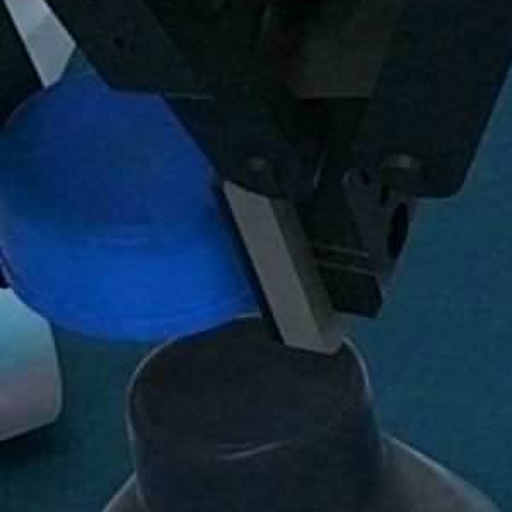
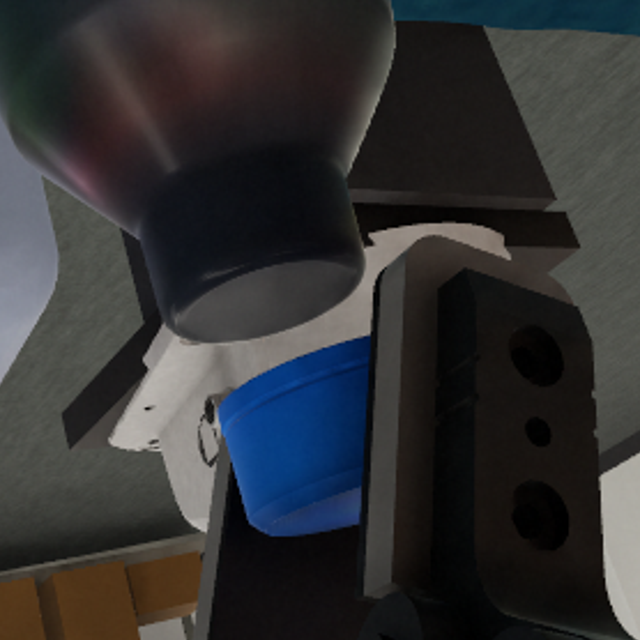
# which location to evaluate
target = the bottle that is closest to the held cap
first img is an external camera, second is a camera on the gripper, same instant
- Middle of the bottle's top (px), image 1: (243, 378)
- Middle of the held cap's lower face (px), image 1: (151, 246)
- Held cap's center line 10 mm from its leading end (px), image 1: (144, 176)
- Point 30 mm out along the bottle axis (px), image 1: (204, 167)
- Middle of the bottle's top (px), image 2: (269, 302)
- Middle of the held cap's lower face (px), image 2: (359, 375)
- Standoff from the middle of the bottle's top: 15.3 mm
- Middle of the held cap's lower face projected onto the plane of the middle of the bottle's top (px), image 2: (322, 263)
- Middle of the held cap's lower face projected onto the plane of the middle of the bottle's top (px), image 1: (171, 352)
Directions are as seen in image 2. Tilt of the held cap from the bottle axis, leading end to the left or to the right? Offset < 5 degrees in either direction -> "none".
none
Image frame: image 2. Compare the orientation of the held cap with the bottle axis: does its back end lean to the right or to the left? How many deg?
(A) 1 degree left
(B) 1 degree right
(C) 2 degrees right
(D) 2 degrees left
D
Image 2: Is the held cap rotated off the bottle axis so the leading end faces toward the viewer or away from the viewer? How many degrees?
Toward, 4 degrees
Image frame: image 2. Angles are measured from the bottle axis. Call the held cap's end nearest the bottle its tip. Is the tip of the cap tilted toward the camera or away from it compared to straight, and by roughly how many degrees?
Toward the camera, 4°
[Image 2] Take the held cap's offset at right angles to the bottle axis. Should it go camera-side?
No.
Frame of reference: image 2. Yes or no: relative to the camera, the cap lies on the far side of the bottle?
No
